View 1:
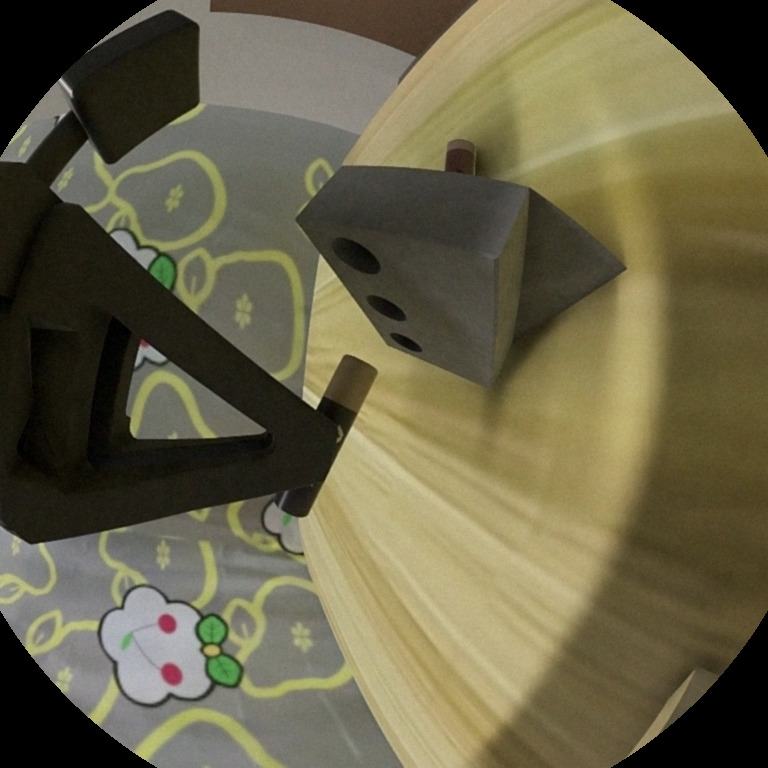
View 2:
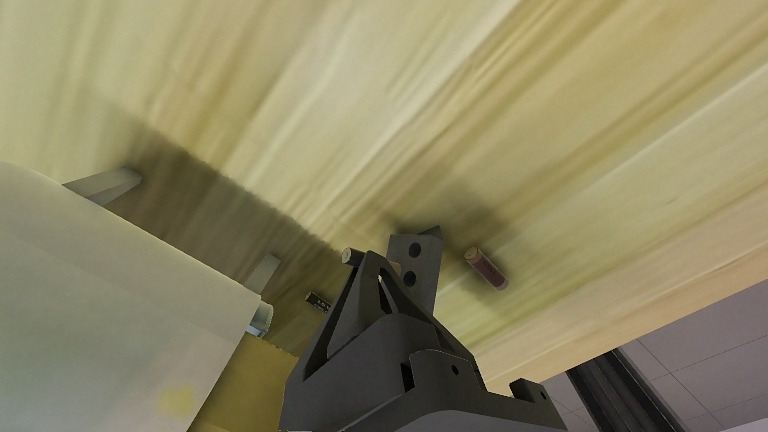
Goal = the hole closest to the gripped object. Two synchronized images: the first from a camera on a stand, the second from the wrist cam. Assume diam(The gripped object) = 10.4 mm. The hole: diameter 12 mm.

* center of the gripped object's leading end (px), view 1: (361, 362)
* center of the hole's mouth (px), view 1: (386, 308)
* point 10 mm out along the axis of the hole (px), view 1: (367, 340)
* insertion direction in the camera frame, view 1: [0.48, -0.87, 0.13]
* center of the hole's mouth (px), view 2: (409, 279)
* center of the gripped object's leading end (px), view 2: (396, 270)
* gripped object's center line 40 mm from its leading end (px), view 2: (350, 256)
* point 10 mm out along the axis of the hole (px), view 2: (400, 276)
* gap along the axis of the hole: 15.3 mm
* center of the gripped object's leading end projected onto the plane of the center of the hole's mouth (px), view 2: (410, 274)
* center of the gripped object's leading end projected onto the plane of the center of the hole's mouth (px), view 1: (389, 314)
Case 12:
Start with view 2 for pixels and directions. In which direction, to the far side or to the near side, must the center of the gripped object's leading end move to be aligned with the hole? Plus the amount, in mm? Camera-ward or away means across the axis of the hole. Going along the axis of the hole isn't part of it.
near side, 0.2 mm
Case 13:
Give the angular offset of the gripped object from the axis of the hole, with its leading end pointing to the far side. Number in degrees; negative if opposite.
-2
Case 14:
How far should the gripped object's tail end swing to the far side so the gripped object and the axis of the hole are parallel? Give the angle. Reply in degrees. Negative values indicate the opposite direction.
-2
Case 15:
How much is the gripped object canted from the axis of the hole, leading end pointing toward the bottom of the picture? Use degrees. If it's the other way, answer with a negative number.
1
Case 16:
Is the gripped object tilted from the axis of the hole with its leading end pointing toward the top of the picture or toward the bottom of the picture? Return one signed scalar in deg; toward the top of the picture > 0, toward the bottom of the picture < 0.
-1
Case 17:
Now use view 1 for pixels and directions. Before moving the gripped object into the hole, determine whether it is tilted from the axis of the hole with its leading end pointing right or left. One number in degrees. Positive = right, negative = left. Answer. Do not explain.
-2
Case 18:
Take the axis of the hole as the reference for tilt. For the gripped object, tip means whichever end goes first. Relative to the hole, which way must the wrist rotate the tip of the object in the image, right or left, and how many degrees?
Right, 2 degrees
